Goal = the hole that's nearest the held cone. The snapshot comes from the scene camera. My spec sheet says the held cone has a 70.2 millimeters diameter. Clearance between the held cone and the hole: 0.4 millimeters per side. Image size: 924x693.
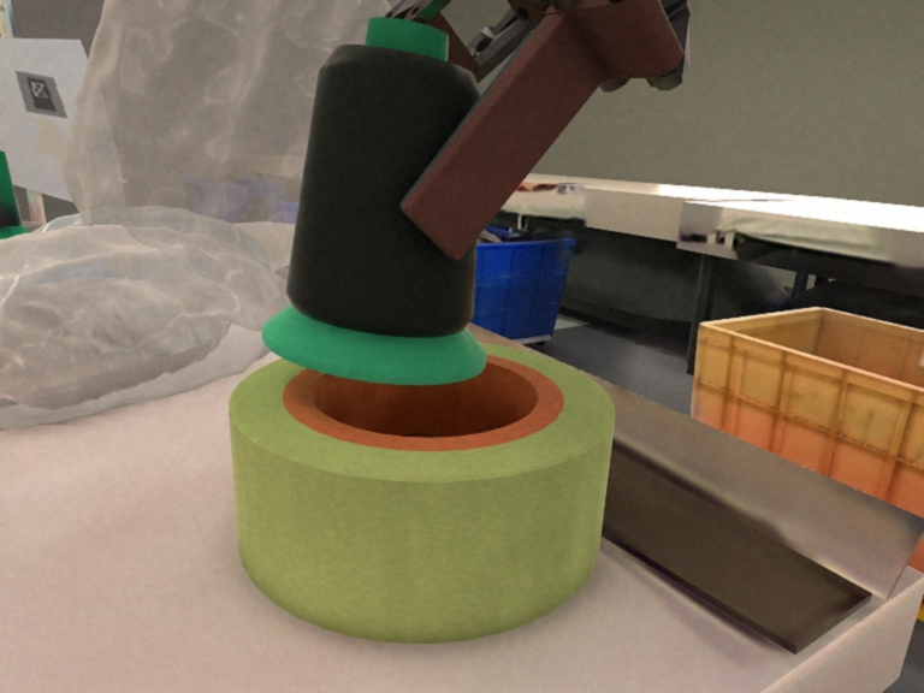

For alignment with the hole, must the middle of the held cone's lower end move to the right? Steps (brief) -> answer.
Bottom at (377, 346), hole at (425, 388)
Gap along the axis ≈ 11.6 mm
Pushed straight in, it lands at (376, 380)
Its miss has a component of 48.8 px to the left
Scale that way ≈ 3.18 px/mm
Offset = 48.8 / 3.18 = 15.3 mm
Answer: yes

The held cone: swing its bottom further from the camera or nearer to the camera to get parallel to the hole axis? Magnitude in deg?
1° further

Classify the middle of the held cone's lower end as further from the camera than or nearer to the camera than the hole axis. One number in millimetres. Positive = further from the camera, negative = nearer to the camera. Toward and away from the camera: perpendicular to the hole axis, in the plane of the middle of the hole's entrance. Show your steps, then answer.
Bottom at (377, 346), hole at (425, 388)
Gap along the axis ≈ 11.6 mm
Pushed straight in, it lands at (376, 380)
Its miss has a component of 7.5 px further from the camera
Scale that way ≈ 1.11 px/mm
Offset = 7.5 / 1.11 = 6.8 mm
Answer: 6.8

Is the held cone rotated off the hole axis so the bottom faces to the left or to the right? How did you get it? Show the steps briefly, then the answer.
Bottom at (377, 346)
50 mm back along its center line: (399, 184)
If it were straight, that would be at (377, 182)
The difference has a component of 21.4 px to the right
At about 3.43 px/mm, that's 21.4 / 3.43 = 6.2 mm
Its back end leans asin(6.2 / 50) = 7° that way, so its bottom points to the left
Answer: left
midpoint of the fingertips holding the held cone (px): (368, 224)
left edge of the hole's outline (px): (309, 387)
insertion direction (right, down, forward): [-0.04, 0.96, 0.29]
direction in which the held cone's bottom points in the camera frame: [-0.16, 0.95, 0.25]
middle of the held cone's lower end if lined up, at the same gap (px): (426, 353)
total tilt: 7°
